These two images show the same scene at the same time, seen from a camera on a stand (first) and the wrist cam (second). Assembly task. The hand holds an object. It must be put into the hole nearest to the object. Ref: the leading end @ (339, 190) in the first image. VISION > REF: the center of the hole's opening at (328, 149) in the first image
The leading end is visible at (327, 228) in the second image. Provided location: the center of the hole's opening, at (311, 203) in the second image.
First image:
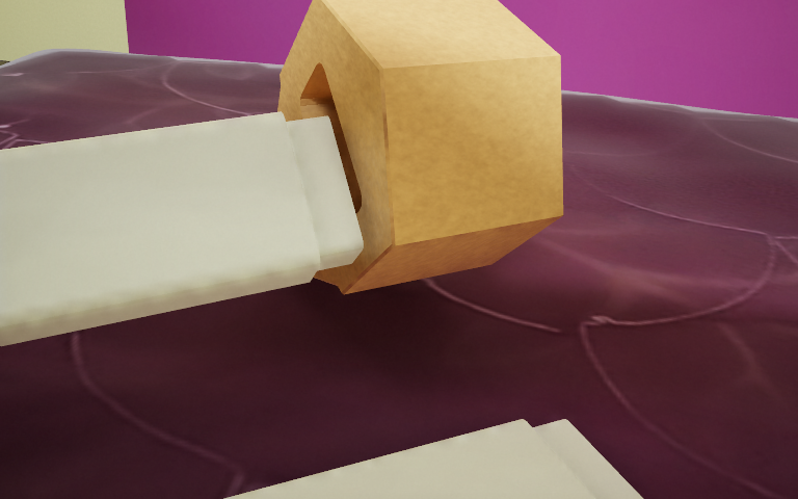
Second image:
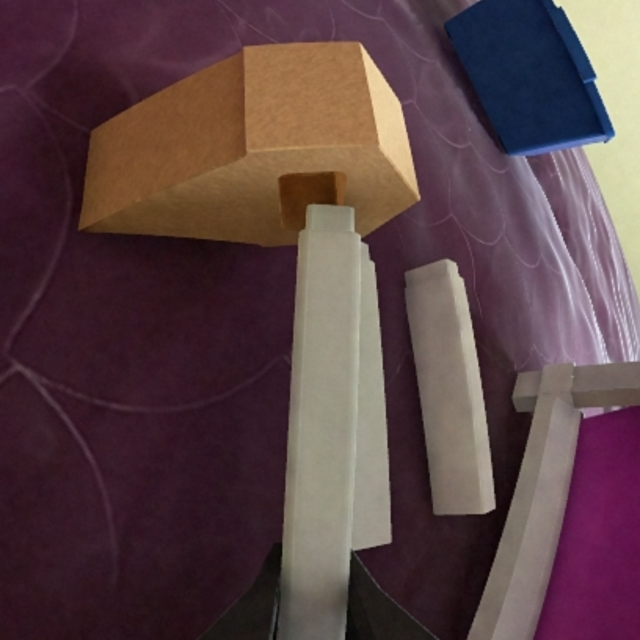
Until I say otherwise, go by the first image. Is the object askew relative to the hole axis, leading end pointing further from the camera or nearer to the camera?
nearer
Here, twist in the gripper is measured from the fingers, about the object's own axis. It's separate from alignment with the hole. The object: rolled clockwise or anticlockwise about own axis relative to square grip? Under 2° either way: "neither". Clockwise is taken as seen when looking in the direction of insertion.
neither
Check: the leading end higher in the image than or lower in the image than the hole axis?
lower
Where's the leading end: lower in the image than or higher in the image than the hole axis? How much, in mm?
lower, 10.5 mm
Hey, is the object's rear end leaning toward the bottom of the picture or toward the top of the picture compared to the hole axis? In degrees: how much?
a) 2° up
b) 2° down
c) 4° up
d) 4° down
b
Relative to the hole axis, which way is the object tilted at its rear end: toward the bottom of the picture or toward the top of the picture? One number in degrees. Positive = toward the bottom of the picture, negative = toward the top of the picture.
2
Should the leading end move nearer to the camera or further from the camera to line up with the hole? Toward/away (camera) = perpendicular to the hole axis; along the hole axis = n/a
further
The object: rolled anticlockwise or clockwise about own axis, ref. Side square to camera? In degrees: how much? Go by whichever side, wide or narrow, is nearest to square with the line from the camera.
anticlockwise, 18°
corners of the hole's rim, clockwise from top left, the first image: (320, 56), (364, 204), (336, 237), (298, 101)
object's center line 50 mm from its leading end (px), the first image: (123, 228)
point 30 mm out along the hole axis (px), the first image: (211, 162)
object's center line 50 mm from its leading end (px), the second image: (322, 358)
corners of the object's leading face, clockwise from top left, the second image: (307, 203), (355, 206), (344, 249), (304, 246)
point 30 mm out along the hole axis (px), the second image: (318, 282)
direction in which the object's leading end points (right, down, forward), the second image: [0.05, -0.99, 0.11]
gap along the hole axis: 3.0 mm
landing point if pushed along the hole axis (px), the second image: (326, 221)
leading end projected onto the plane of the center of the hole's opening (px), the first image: (350, 189)
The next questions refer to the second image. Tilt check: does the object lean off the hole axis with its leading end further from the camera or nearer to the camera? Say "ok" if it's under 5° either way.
ok
